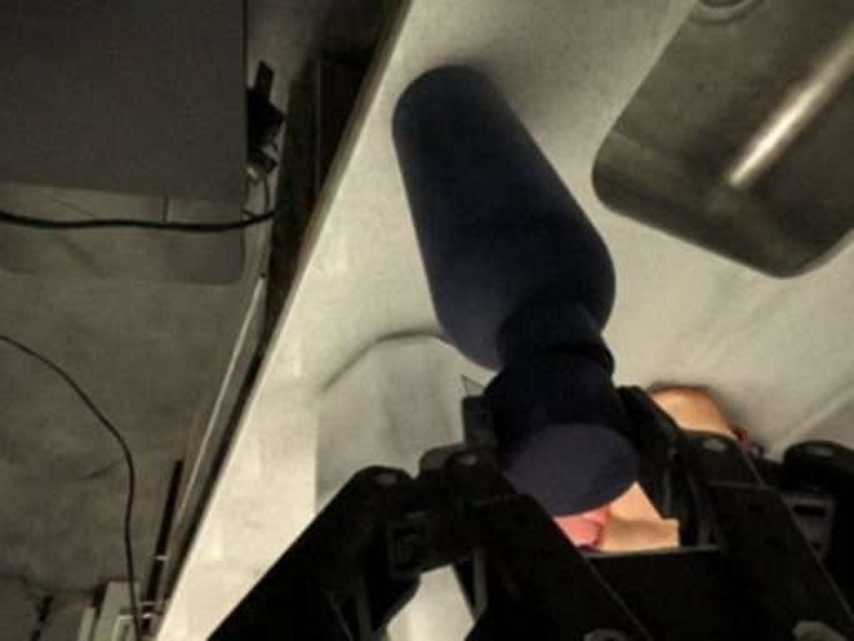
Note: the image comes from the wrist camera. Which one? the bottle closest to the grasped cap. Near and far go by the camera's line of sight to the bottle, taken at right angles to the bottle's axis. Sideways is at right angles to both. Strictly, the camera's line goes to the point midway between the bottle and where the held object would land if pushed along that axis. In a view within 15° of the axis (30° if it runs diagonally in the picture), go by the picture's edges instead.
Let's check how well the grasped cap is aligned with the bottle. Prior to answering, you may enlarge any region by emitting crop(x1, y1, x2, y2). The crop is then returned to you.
crop(400, 260, 690, 550)
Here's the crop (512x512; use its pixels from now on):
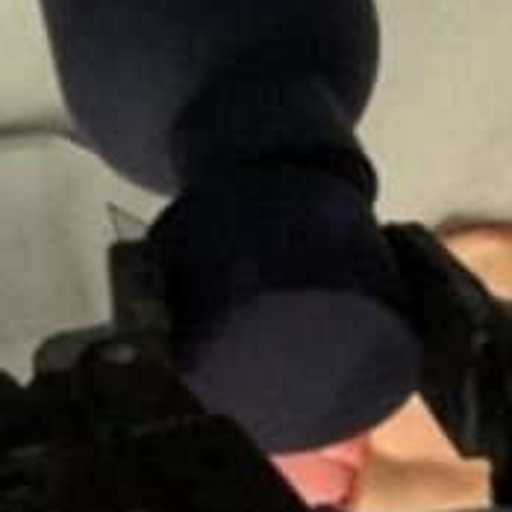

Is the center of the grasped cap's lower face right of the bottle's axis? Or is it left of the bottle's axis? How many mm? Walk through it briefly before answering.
Leading end at (257, 252), bottle at (284, 211)
Gap along the axis ≈ 11.7 mm
Pushed straight on, it lands at (238, 203)
Its miss has a component of 39.8 px left
Scale that way ≈ 5.38 px/mm
Offset = 39.8 / 5.38 = 7.4 mm
Final answer: 7.4 mm left

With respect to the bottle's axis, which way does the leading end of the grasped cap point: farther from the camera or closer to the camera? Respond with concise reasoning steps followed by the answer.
If it were straight, the grasped cap would be seen about 54° from end-on
It's seen about 48° from end-on
Its rear end leans 54 - 48 = 6° closer to the camera, so its leading end points farther from the camera
Final answer: Farther

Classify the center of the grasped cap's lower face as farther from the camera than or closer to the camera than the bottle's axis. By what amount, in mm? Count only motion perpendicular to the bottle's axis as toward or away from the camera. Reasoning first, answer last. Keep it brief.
Leading end at (257, 252), bottle at (284, 211)
Gap along the axis ≈ 11.7 mm
Pushed straight on, it lands at (238, 203)
Its miss has a component of 23.7 px closer to the camera
Scale that way ≈ 3.33 px/mm
Offset = 23.7 / 3.33 = 7.1 mm
Final answer: 7.1 mm closer

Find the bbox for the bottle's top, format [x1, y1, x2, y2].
[191, 140, 377, 273]

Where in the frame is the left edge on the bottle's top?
(194, 246)

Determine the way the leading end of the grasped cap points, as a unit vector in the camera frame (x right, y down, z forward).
[-0.01, -0.61, 0.79]

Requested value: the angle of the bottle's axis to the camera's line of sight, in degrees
53

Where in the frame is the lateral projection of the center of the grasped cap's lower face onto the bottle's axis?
(305, 259)
